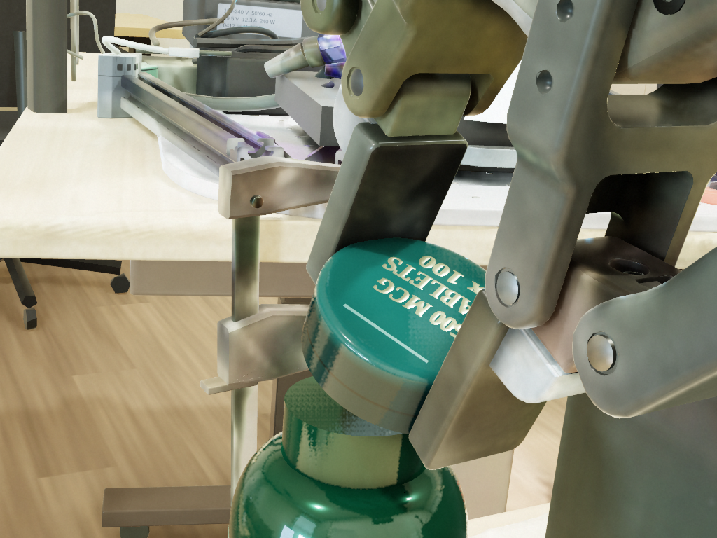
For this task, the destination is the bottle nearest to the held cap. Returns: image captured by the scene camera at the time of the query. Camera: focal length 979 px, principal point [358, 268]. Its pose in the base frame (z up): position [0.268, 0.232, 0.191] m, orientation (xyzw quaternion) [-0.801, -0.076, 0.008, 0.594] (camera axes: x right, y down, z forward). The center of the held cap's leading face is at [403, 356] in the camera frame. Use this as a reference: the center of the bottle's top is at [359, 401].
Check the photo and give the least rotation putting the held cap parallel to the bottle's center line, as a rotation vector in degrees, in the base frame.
[-20, -12, 0]
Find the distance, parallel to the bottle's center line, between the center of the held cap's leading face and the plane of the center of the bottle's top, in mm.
14 mm
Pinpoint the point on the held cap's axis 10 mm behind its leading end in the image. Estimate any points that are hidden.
[417, 318]
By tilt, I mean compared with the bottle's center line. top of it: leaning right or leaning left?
right
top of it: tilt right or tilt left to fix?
left
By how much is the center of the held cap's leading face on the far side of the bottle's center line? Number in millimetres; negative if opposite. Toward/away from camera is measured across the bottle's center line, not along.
-8
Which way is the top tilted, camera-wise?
Toward the camera.
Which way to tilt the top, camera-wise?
Away from the camera.
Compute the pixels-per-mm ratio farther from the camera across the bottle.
2.1
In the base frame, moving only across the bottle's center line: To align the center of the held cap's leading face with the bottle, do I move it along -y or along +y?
+y
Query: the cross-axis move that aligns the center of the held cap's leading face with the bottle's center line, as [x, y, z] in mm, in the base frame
[-8.3, 7.6, 0.0]
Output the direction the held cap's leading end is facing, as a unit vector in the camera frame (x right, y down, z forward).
[-0.24, 0.75, 0.61]
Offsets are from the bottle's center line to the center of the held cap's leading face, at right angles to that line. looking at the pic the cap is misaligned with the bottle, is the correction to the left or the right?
to the left
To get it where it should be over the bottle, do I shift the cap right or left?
left
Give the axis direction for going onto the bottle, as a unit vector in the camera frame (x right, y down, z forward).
[-0.08, 0.95, 0.29]
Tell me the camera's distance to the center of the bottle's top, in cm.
20.1 cm
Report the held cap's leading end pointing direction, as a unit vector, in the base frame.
[-0.21, 0.34, -0.92]
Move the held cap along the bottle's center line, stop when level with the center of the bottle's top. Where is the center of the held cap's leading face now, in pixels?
[396, 423]
